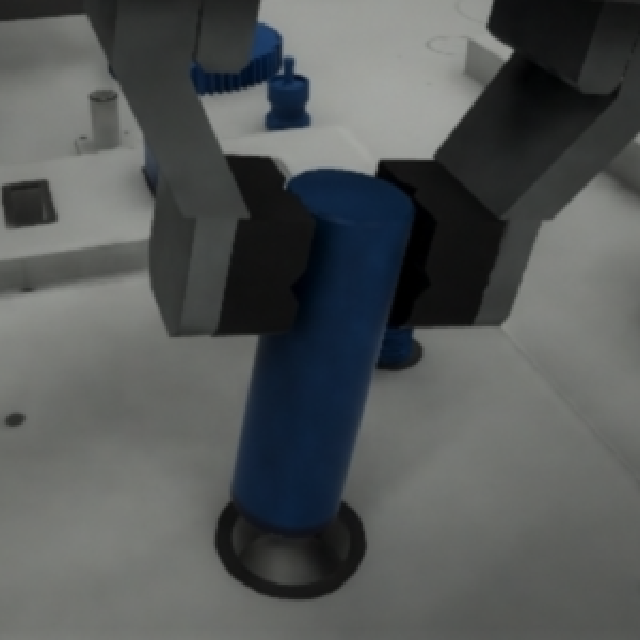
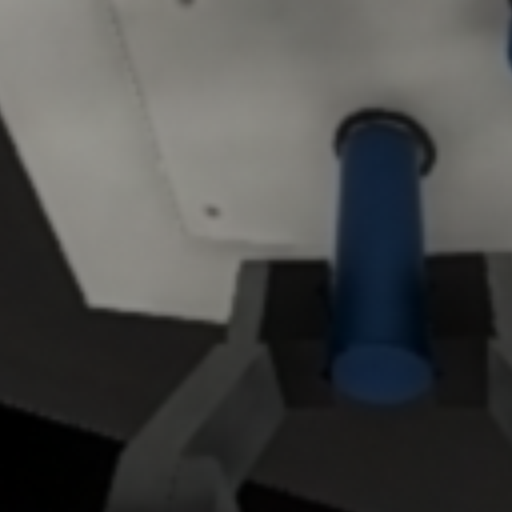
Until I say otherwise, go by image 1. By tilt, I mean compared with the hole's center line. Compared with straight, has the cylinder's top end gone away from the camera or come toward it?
Away

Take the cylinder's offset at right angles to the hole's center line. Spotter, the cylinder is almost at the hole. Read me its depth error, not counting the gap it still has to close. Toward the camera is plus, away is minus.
-3.0 mm

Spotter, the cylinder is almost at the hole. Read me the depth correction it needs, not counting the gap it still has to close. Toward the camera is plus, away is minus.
+3.0 mm

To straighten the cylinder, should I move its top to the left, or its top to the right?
Top to the left

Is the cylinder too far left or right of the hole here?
left

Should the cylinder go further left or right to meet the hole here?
right
